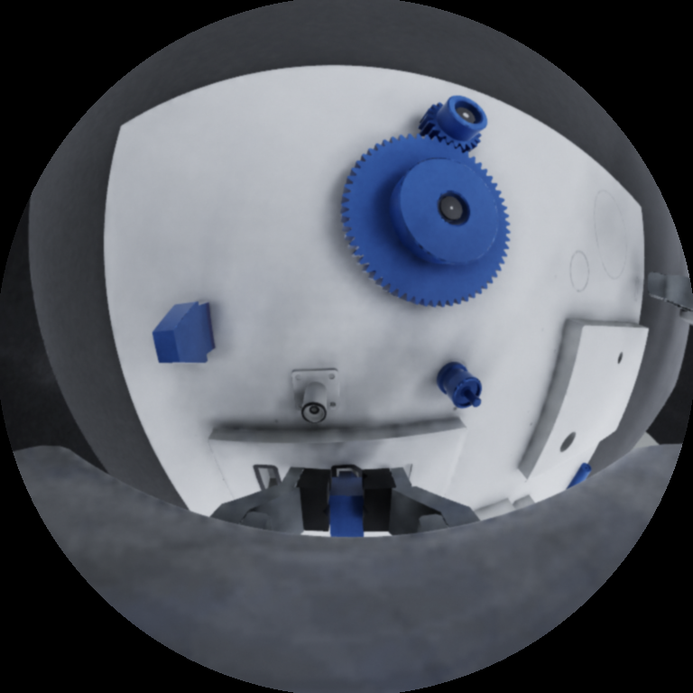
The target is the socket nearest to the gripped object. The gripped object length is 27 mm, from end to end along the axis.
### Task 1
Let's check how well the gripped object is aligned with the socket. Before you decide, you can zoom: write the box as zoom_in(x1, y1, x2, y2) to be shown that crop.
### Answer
zoom_in(260, 450, 390, 580)
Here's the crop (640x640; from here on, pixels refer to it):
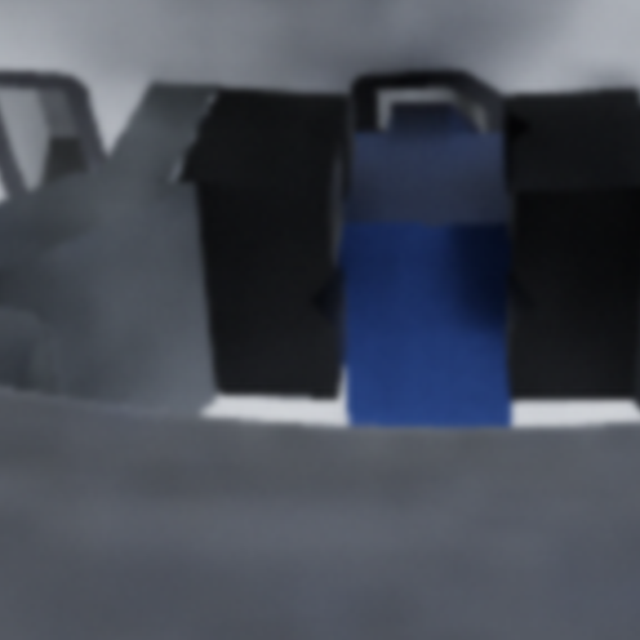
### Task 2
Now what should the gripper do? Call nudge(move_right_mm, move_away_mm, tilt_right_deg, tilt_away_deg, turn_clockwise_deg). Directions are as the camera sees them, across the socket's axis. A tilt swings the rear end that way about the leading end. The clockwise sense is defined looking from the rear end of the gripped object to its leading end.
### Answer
nudge(0.0, -0.3, 3, 25, 0)
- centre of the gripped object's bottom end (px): [436, 187]
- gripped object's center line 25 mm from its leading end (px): [430, 331]
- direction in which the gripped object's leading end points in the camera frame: [0.02, 0.12, 0.99]
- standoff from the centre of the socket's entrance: 4.2 mm
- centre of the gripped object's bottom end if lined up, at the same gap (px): [436, 185]
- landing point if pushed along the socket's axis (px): [433, 154]
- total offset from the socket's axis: 0.3 mm
